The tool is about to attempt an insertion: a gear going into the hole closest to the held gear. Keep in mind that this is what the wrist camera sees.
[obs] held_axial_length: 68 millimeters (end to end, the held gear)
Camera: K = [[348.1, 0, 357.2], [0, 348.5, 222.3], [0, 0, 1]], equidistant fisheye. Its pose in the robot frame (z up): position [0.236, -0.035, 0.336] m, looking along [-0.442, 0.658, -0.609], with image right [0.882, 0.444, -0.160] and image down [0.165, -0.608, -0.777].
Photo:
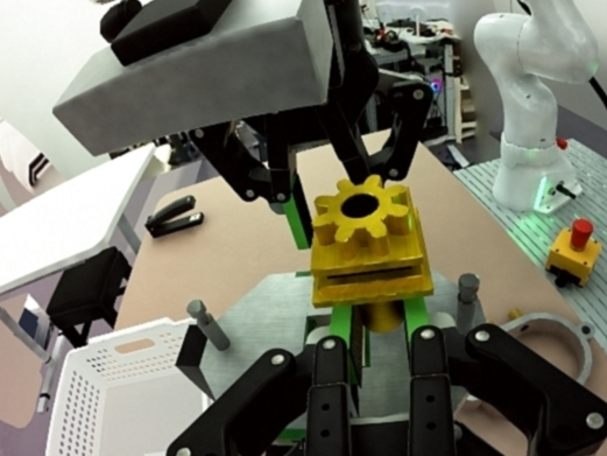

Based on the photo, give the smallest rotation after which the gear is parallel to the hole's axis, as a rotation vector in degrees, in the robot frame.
[-5, -2, 0]

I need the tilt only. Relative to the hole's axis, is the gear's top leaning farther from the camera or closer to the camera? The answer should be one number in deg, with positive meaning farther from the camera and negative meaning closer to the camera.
-5

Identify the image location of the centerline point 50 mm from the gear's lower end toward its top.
(367, 241)

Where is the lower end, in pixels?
(382, 313)

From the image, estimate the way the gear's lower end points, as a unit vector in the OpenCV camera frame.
[0.16, 0.72, 0.68]

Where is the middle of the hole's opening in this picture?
(336, 340)

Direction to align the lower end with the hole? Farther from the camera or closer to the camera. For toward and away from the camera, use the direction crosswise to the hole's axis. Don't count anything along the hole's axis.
Farther

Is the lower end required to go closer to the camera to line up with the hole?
No

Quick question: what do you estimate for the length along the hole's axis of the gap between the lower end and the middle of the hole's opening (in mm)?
25 mm

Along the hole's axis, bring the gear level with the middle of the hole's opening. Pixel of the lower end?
(387, 340)

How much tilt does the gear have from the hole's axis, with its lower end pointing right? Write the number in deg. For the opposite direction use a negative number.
+1

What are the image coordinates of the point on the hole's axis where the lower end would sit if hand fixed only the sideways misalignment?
(325, 312)

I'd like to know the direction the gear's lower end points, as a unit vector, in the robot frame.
[-0.04, 0.08, -1.00]

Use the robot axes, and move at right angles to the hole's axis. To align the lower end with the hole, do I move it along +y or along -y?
-y

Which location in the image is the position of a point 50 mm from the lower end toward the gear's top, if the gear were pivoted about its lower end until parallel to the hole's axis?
(367, 233)

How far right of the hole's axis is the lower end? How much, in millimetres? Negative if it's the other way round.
+26

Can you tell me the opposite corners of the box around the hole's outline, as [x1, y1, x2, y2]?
[300, 310, 370, 370]

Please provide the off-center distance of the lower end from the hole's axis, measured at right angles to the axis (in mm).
28 mm
